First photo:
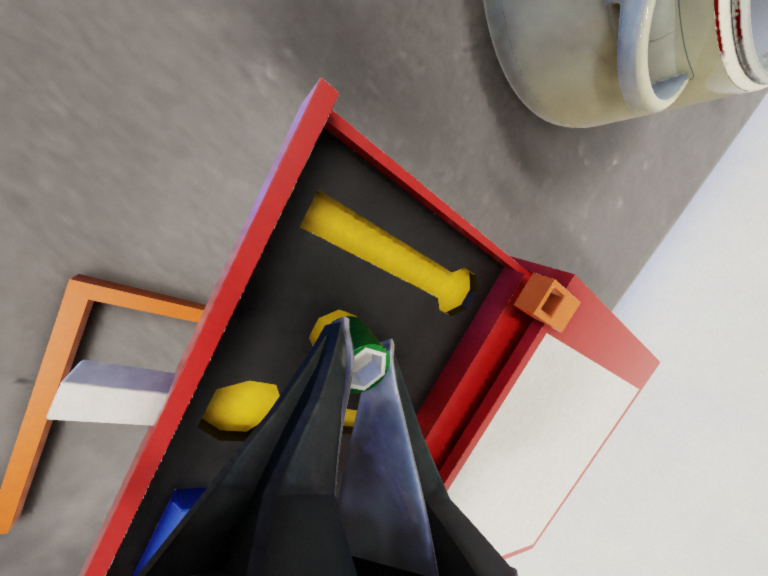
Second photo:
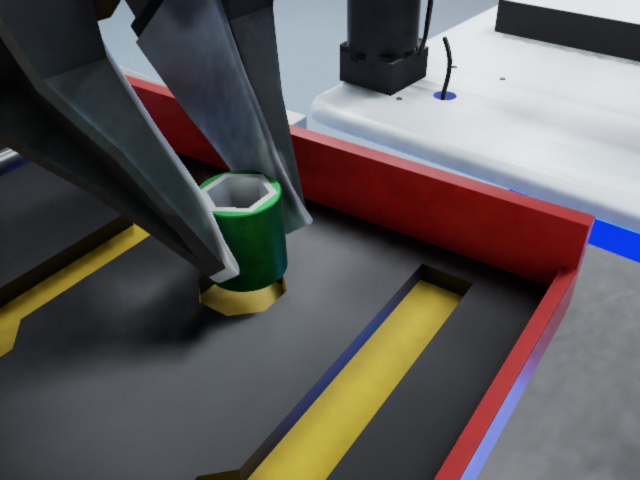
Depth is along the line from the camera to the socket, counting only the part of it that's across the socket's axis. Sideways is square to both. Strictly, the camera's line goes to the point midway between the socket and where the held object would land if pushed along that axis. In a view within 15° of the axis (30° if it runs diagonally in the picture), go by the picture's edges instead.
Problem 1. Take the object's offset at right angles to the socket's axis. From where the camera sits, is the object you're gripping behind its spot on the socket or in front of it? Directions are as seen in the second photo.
In front
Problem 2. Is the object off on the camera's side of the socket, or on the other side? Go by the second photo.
the camera's side
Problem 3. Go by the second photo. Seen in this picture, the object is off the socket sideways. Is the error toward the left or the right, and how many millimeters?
Toward the right, 2.0 mm
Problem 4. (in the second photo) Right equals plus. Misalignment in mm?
2.0 mm
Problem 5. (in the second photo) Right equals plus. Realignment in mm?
-2.0 mm
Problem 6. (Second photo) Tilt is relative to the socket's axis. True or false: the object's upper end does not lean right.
true
